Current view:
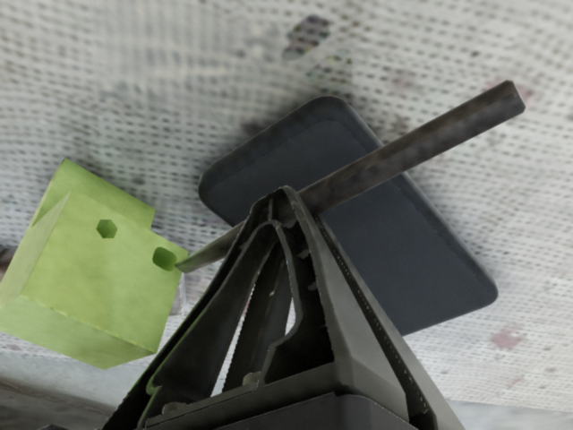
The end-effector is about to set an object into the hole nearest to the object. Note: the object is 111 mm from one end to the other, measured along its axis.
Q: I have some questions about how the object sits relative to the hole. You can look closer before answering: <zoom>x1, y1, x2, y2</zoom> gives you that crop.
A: <zoom>140, 230, 250, 340</zoom>
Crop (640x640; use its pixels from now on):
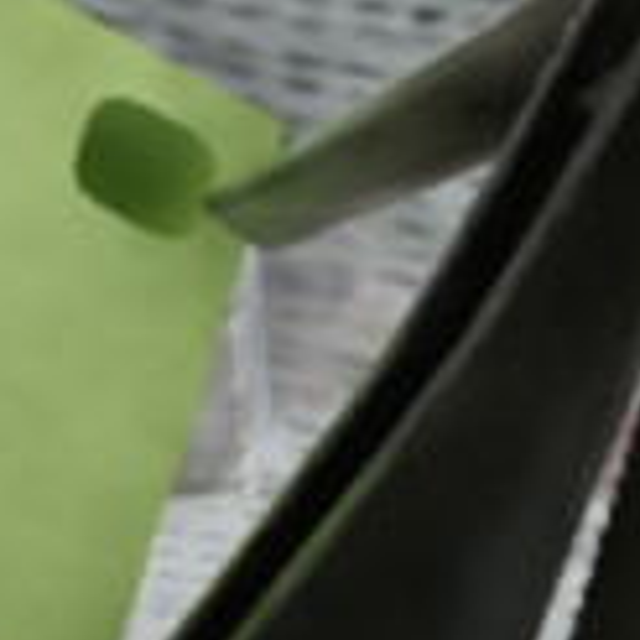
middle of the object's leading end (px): (240, 224)
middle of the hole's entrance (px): (146, 167)
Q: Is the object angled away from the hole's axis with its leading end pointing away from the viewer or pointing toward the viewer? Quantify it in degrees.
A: 14 degrees toward
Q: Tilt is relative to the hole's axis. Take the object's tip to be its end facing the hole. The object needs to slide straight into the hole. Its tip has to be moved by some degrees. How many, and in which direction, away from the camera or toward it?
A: 14 degrees, away from the camera.
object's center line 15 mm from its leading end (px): (430, 125)
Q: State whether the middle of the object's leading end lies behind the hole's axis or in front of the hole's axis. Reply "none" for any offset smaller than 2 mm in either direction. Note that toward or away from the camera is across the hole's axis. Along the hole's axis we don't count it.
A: none
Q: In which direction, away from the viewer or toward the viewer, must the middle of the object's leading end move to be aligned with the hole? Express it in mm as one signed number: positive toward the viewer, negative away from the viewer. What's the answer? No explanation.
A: 1.4
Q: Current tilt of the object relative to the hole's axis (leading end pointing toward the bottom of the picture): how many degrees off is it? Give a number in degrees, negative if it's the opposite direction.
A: 0
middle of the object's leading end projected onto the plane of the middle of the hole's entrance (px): (208, 239)
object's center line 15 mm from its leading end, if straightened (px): (389, 149)
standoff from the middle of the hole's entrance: 3.4 mm
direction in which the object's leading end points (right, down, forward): [-0.78, 0.40, 0.47]
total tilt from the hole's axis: 14 degrees
